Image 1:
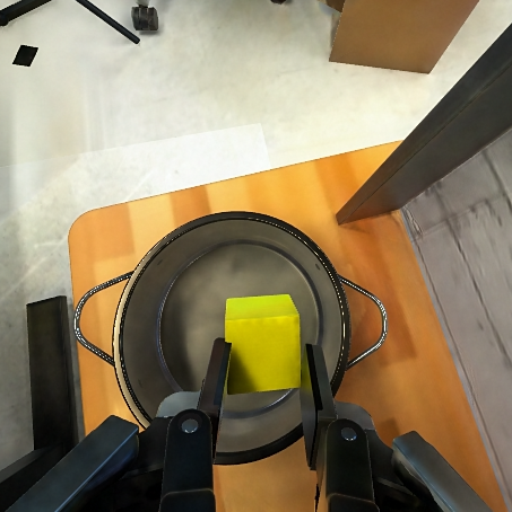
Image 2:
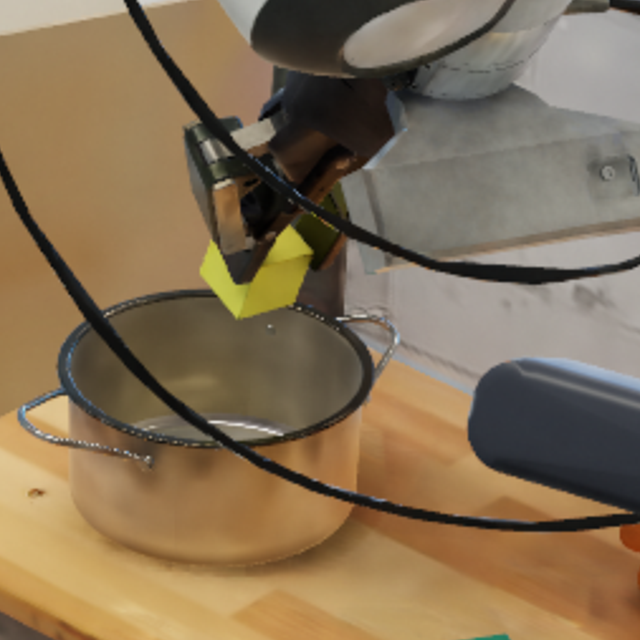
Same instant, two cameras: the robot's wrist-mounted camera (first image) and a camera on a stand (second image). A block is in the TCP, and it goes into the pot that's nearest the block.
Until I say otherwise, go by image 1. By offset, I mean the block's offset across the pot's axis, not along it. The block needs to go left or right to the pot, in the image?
Left
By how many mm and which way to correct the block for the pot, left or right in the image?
13.7 mm left
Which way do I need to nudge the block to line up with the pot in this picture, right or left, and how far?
Left, 13.7 mm
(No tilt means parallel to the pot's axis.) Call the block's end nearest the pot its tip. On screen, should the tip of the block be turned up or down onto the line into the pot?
down
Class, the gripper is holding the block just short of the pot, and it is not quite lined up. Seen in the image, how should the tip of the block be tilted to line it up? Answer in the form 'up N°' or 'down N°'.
down 19°
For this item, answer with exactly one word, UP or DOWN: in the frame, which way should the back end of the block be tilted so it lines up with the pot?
UP
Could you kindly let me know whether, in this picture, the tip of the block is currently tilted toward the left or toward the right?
The tip is tilted toward the left.
